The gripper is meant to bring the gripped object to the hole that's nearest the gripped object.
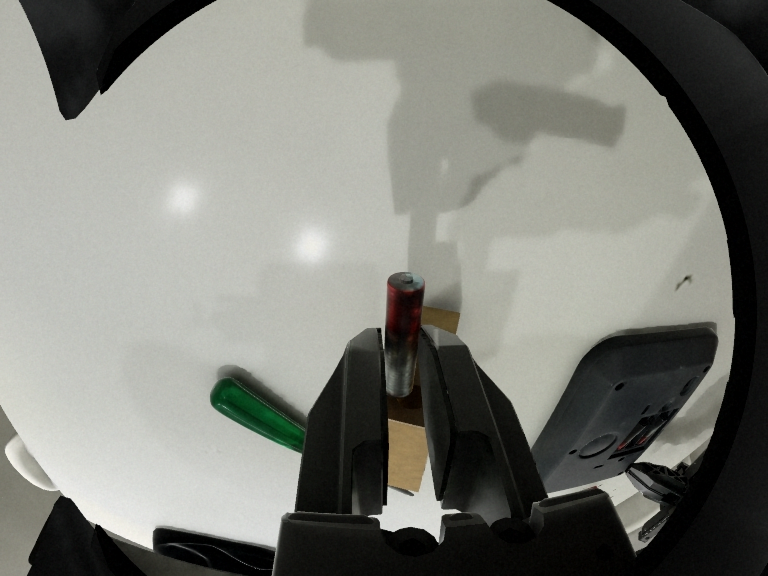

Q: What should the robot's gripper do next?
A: Move the gripped object 5.3 mm right and 2.0 mm to the near side. Then guide it straight in.
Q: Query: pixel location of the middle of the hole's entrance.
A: (412, 396)
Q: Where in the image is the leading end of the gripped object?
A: (397, 388)
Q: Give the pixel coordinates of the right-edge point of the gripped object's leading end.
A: (412, 389)
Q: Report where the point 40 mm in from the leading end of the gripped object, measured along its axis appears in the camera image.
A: (405, 290)
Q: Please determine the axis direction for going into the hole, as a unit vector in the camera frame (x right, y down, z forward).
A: [-0.02, 0.83, 0.56]
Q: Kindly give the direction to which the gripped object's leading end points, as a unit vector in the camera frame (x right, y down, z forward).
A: [-0.03, 0.84, 0.55]
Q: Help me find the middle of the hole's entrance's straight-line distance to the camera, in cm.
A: 12.2 cm
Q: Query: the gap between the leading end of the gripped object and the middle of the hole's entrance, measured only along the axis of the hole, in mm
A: 1.3 mm
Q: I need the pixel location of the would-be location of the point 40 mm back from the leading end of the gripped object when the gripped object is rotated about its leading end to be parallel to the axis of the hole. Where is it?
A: (403, 291)
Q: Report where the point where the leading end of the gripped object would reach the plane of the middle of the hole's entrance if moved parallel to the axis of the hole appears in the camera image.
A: (397, 390)
